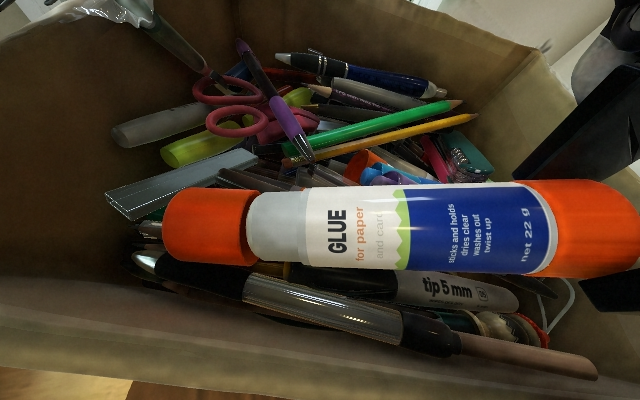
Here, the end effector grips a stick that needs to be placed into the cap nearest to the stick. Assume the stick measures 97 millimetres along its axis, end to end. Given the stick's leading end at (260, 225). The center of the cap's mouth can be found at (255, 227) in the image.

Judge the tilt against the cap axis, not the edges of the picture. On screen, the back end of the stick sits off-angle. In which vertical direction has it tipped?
Up

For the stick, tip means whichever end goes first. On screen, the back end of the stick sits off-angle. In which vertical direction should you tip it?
Down

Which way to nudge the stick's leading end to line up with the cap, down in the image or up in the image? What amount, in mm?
Down, 1 mm

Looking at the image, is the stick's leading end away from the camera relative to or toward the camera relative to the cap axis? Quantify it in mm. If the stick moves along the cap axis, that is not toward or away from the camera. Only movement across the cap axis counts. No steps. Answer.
Toward, 1 mm

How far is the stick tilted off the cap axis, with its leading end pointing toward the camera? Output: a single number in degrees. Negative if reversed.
-7

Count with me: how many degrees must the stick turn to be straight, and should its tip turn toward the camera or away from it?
7 degrees, toward the camera.
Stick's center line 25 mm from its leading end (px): (328, 224)
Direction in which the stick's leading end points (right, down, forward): [-0.98, 0.04, 0.19]
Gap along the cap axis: 2 mm
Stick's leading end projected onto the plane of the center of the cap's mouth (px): (254, 225)
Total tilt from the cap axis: 8 degrees
